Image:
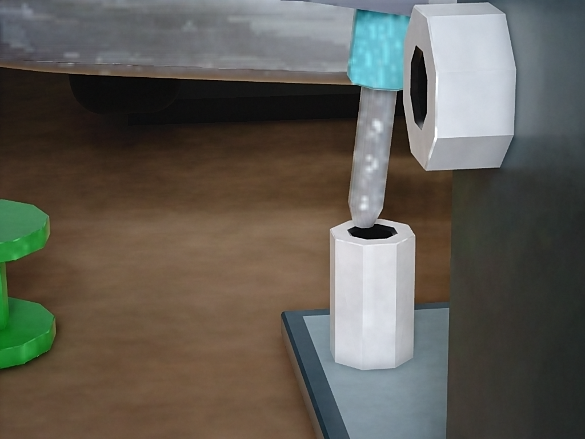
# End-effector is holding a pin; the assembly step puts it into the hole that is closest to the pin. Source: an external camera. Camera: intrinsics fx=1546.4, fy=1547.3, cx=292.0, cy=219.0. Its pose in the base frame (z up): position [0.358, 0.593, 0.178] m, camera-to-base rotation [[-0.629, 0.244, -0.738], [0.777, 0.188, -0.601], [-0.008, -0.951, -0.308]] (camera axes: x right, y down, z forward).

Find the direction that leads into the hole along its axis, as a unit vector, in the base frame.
[0.00, 0.00, -1.00]
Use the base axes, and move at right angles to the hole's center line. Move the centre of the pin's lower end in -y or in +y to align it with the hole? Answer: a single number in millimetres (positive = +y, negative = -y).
2.2
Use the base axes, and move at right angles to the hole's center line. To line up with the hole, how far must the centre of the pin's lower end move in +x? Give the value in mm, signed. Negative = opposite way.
-1.4
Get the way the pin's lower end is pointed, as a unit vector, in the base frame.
[0.06, -0.09, -0.99]
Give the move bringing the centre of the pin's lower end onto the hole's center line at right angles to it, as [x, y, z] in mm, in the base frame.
[-1.4, 2.2, 0.0]
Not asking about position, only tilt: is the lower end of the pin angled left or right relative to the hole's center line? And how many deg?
6 degrees left
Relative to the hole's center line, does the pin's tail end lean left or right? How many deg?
6 degrees right
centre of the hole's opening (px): (372, 231)
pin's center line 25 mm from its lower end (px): (373, 137)
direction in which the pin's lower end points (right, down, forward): [-0.10, 0.94, 0.31]
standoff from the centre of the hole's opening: 1.7 mm
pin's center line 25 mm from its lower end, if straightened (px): (363, 137)
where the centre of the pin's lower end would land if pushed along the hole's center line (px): (362, 231)
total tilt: 6 degrees
